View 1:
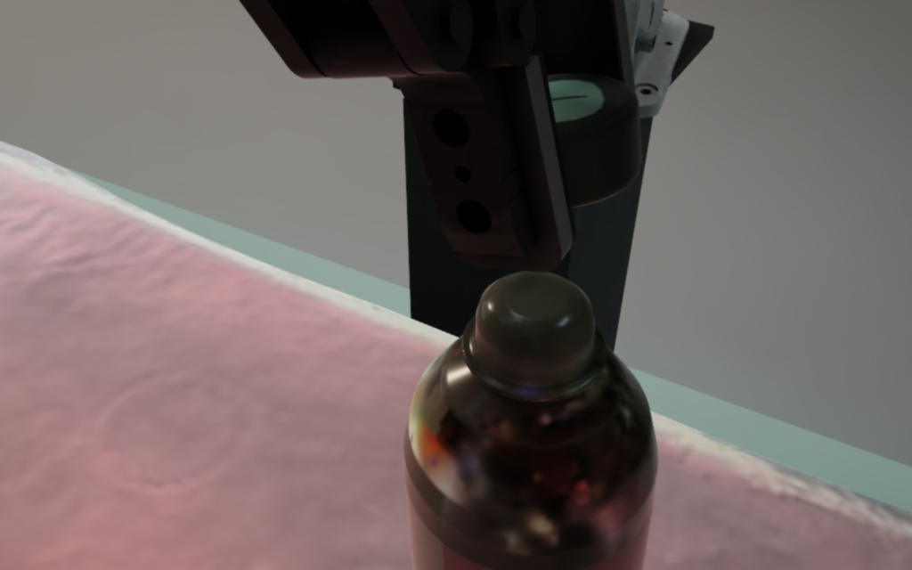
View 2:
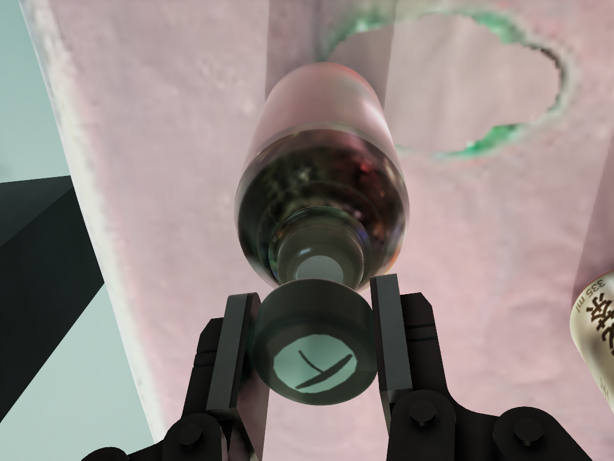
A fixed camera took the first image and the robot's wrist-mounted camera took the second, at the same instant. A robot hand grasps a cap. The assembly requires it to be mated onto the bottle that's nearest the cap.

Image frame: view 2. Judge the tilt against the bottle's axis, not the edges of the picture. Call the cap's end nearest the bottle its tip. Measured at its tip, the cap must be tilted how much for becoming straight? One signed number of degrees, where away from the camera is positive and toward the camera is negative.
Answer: +10°

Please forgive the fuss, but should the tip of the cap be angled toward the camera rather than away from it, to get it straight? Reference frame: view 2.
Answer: No

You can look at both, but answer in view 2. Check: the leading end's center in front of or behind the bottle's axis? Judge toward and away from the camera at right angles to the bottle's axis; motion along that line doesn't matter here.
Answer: in front

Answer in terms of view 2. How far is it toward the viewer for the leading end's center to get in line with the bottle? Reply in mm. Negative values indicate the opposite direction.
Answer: -3.6
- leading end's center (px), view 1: (562, 175)
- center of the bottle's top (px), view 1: (536, 297)
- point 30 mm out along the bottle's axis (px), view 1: (546, 180)
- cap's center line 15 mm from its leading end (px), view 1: (557, 101)
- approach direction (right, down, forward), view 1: [-0.01, 0.76, 0.65]
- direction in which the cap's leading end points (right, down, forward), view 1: [0.13, 0.82, 0.56]
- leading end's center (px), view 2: (316, 321)
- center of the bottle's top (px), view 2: (319, 276)
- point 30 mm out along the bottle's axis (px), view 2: (315, 328)
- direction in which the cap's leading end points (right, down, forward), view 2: [0.05, -0.53, 0.85]
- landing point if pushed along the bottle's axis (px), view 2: (321, 265)
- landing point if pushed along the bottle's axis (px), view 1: (549, 305)
